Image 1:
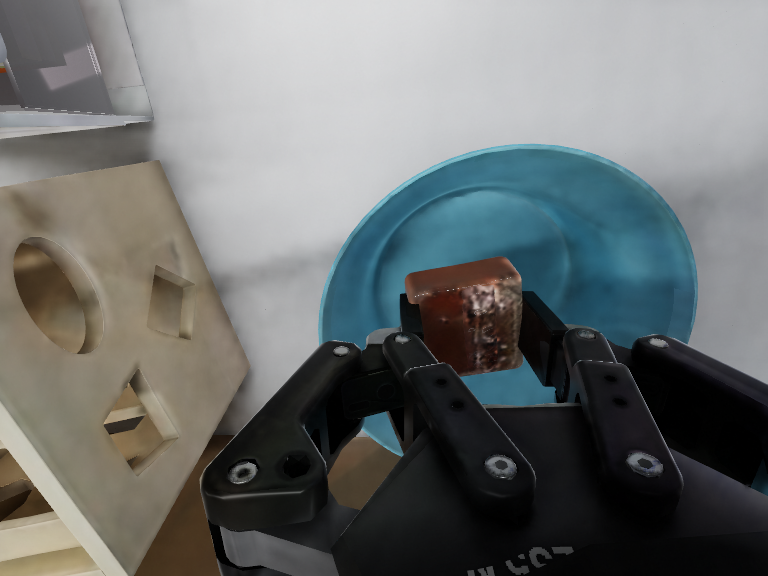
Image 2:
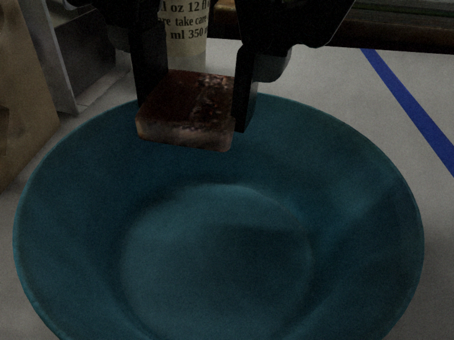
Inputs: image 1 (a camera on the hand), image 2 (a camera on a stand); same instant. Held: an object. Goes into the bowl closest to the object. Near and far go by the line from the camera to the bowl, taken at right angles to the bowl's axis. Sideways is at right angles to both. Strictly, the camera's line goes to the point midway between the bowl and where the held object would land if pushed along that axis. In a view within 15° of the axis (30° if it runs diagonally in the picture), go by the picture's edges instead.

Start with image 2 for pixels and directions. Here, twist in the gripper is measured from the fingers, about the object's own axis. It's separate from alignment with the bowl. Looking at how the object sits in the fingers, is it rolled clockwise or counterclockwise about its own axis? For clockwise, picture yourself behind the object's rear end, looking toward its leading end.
Counterclockwise
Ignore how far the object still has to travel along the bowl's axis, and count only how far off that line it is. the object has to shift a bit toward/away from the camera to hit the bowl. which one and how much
toward, 28 mm
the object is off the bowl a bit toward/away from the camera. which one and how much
away, 28 mm
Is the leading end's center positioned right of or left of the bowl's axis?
Left
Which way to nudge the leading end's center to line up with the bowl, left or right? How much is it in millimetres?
Right, 15 mm
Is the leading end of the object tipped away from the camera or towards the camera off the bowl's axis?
Away
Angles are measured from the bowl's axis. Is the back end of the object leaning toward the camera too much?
Yes
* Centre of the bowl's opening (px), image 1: (503, 338)
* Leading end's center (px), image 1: (459, 311)
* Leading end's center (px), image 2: (193, 119)
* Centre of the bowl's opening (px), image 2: (224, 174)
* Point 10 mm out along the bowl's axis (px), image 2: (225, 158)
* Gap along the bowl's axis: 13 mm
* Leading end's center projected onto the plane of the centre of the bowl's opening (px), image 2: (194, 139)
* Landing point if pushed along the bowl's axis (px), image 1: (454, 299)
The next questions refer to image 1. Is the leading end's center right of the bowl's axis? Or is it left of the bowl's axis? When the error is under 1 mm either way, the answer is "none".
Left
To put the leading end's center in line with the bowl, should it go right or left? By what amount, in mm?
Right, 13 mm
